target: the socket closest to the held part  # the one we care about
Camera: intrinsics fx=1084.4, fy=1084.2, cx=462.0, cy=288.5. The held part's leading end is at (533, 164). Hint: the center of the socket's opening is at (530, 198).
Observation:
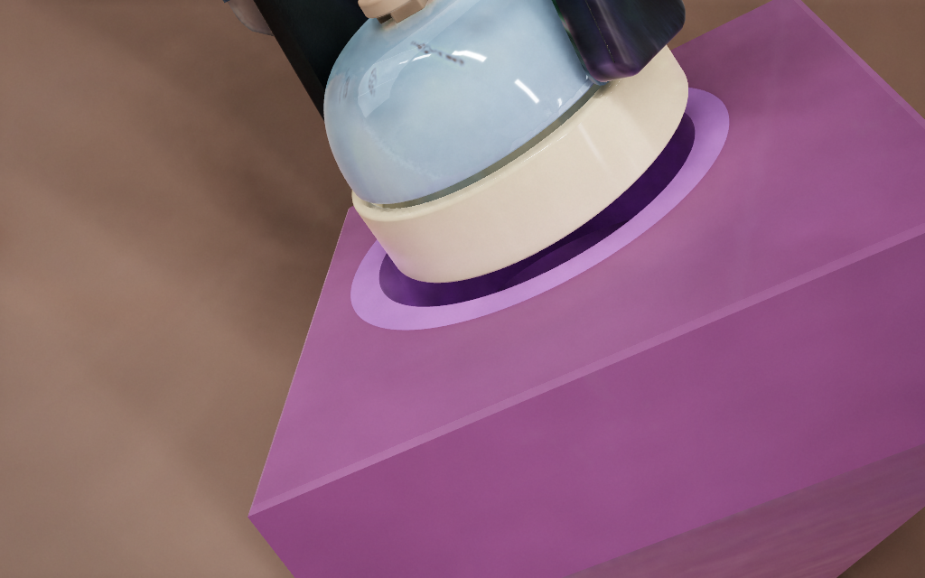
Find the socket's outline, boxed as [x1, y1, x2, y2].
[380, 104, 693, 306]

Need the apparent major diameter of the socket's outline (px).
353

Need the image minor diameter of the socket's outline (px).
126

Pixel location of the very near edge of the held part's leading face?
(573, 232)

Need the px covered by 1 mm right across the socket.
5.1

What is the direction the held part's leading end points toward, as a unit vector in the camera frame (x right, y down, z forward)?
[0.54, 0.71, 0.45]

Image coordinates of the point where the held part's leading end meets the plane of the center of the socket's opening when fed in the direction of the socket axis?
(544, 185)

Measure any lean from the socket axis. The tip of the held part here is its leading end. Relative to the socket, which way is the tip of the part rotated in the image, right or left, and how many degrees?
Right, 5 degrees

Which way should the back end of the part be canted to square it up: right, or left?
It should be canted right.

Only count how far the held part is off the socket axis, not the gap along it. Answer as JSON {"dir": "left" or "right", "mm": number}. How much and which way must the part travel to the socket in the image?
{"dir": "left", "mm": 3.6}

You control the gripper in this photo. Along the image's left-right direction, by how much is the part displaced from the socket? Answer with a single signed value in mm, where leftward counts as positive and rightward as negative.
-3.6 mm

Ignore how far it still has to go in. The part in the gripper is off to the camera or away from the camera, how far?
Away from the camera, 2.7 mm.

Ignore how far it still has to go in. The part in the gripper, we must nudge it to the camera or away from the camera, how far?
To the camera, 2.7 mm.

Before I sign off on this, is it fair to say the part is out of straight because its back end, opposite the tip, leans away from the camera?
No

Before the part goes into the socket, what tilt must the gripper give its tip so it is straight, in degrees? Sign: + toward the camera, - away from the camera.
+4°

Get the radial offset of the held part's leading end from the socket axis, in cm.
0.45
